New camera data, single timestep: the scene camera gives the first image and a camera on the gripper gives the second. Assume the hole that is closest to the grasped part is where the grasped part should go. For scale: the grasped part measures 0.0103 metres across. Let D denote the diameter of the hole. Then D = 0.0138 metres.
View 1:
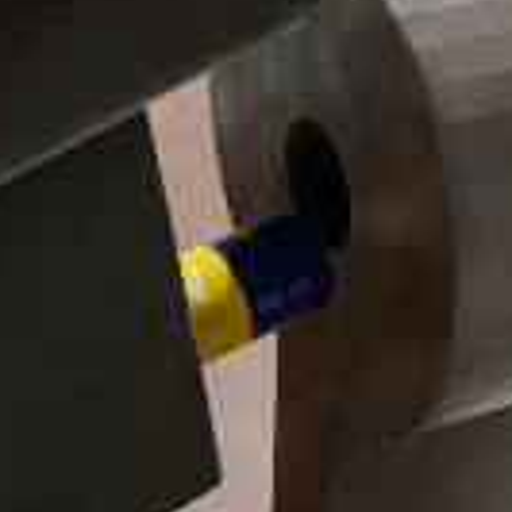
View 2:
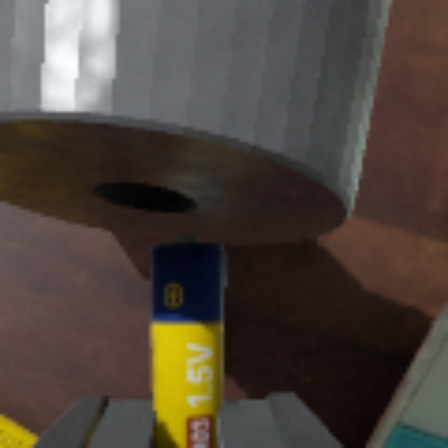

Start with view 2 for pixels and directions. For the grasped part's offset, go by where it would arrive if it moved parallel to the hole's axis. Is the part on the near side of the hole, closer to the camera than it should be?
No
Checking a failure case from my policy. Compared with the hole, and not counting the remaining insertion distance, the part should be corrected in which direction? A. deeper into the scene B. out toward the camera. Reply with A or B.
B
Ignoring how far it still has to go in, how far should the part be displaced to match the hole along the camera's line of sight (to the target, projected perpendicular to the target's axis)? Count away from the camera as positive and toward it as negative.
-3.2 mm
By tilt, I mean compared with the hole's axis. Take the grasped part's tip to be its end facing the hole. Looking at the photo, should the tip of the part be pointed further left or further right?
It should be pointed further right.
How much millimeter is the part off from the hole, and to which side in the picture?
6.1 mm to the right
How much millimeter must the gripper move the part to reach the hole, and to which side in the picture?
6.1 mm to the left
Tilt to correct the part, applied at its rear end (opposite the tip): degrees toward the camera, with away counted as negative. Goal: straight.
6.2°
